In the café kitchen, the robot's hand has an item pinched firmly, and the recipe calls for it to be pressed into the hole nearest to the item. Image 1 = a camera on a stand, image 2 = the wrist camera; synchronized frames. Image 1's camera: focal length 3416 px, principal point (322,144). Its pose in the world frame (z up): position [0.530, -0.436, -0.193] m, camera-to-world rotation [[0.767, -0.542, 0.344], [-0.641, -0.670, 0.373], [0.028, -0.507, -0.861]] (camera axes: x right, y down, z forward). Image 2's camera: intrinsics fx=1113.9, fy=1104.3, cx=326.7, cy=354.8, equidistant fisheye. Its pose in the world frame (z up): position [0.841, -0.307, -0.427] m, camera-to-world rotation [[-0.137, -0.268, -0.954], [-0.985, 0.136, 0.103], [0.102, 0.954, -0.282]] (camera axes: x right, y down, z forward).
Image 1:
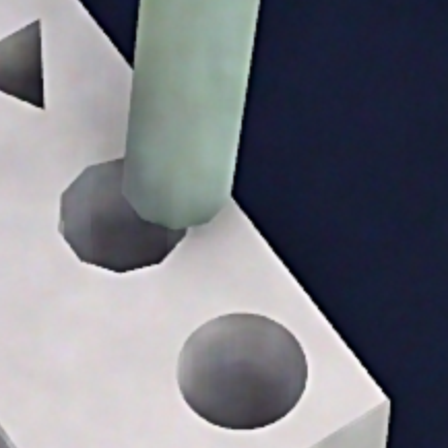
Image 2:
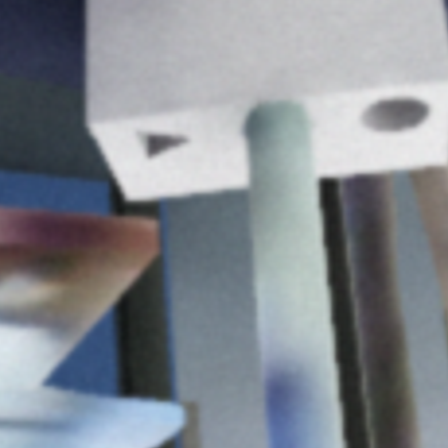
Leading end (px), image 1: (176,182)
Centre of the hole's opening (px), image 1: (123,214)
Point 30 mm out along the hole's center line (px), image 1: (117,77)
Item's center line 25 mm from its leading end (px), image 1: (192,56)
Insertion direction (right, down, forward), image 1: [-0.03, 0.51, 0.86]
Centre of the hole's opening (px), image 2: (276,128)
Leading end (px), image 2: (277,118)
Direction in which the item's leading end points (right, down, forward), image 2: [-0.09, -0.92, 0.37]
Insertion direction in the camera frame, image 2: [-0.10, -0.95, 0.28]
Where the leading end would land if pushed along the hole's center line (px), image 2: (276,111)
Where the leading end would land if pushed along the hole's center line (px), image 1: (176,189)
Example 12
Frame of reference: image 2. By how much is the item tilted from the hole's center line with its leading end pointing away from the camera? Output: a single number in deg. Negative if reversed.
6
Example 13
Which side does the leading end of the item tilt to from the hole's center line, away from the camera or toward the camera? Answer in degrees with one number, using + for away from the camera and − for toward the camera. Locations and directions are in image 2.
6
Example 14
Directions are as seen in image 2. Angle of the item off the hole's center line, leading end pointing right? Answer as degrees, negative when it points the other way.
1
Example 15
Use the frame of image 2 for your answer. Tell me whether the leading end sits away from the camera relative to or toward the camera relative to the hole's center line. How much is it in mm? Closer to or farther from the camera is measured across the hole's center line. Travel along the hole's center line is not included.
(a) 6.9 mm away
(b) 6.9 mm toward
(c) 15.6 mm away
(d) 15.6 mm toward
b
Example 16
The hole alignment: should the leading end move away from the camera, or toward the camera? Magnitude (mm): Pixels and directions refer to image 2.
Away, 6.9 mm
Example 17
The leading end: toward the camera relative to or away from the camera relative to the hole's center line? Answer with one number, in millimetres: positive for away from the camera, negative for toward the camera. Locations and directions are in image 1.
3.1
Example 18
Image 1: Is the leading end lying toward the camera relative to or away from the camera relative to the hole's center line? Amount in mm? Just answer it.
Away, 3.1 mm
